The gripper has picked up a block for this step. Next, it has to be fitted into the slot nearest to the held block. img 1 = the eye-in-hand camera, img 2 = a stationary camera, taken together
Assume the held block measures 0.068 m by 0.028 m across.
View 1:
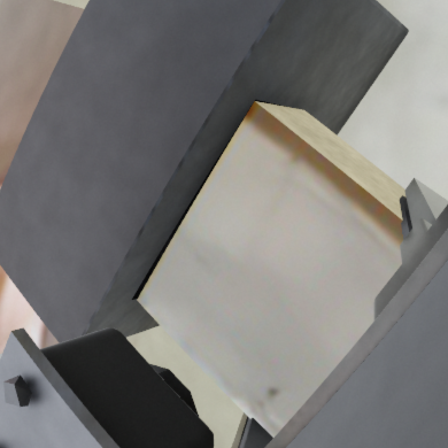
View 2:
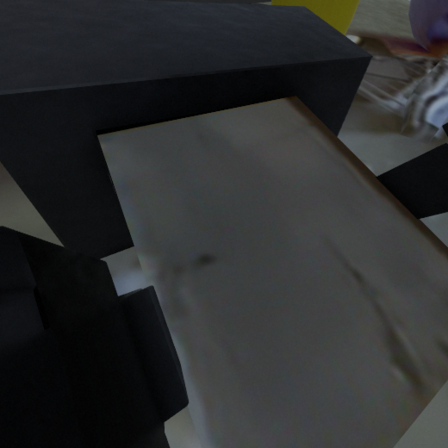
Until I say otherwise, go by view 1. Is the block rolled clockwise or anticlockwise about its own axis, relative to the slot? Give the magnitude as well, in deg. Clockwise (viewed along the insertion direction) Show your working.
Across its leading end, its midline runs from [166, 291] to [281, 105]
Matched to the slot, that would run from [164, 291] to [283, 106]
So it's rolled about 2° anticlockwise
=> 2° anticlockwise
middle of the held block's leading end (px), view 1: [219, 205]
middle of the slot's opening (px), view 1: [216, 205]
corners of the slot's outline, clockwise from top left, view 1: [255, 99], [303, 110], [188, 284], [131, 300]
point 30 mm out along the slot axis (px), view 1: [291, 274]
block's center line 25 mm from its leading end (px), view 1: [281, 262]
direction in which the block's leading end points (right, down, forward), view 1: [-0.71, -0.62, 0.33]
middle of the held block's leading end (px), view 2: [214, 142]
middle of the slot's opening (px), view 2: [212, 142]
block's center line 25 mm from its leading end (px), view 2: [245, 190]
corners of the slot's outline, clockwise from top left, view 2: [92, 130], [295, 96], [281, 148], [116, 195]
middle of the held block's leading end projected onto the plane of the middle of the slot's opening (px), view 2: [213, 141]
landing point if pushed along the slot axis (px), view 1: [216, 203]
